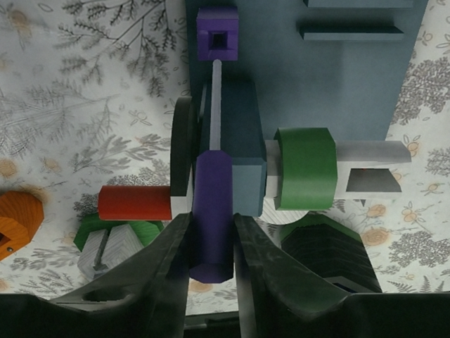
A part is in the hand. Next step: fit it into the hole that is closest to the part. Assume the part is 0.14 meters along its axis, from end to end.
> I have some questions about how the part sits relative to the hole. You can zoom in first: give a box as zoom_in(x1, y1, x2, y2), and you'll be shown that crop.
zoom_in(170, 0, 270, 100)
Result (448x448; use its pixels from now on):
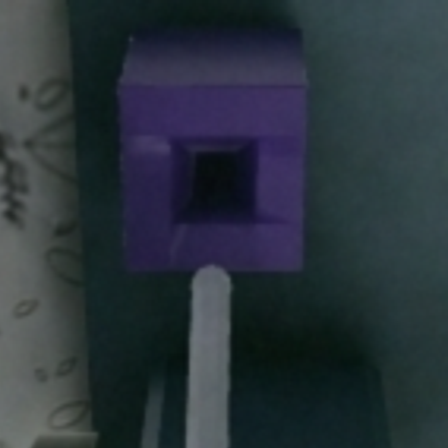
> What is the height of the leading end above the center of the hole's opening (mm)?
14.4 mm
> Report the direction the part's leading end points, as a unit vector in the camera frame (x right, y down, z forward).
[0.00, -0.74, 0.67]
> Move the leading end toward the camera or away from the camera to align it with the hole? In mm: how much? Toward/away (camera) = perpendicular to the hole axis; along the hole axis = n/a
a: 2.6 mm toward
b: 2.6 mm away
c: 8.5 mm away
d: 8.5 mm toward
d
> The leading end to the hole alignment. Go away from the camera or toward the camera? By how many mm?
toward, 8.5 mm
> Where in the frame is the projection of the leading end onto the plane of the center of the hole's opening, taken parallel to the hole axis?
(213, 241)
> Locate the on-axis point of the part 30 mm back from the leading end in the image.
(208, 405)
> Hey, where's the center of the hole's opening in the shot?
(213, 181)
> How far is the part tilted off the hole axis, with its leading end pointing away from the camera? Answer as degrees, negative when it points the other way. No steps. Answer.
-12
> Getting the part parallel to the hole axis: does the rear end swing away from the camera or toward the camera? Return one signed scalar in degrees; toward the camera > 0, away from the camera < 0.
12
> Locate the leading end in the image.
(211, 275)
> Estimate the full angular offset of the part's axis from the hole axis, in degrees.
12°
